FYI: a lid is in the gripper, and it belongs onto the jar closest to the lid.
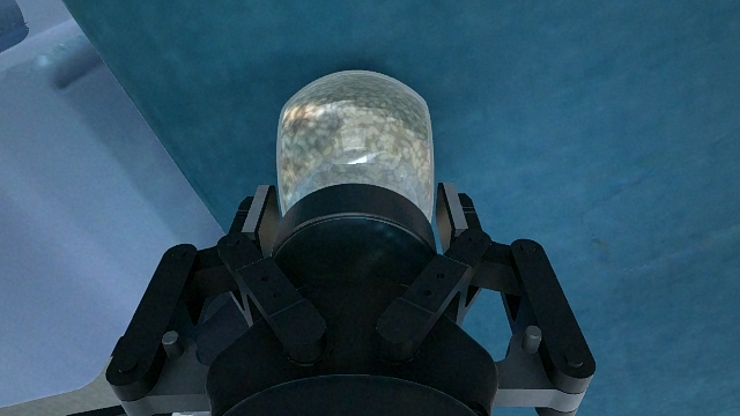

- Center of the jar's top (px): [357, 240]
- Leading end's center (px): [355, 248]
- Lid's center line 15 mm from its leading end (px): [354, 274]
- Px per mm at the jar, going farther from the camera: 1.8
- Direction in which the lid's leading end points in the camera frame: [-0.01, -0.59, 0.81]
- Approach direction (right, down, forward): [-0.02, -0.59, 0.81]
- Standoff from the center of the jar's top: 0.0024 m
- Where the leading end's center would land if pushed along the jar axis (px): [355, 244]
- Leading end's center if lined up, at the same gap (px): [357, 244]

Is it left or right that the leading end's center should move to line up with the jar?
Right

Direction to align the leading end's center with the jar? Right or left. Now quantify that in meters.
Right, 0.0009 m

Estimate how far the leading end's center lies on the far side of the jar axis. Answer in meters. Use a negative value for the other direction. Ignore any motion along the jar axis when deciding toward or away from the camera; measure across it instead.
0.0025

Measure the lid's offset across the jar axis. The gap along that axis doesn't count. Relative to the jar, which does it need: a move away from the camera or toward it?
toward
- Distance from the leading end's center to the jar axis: 0.0027 m
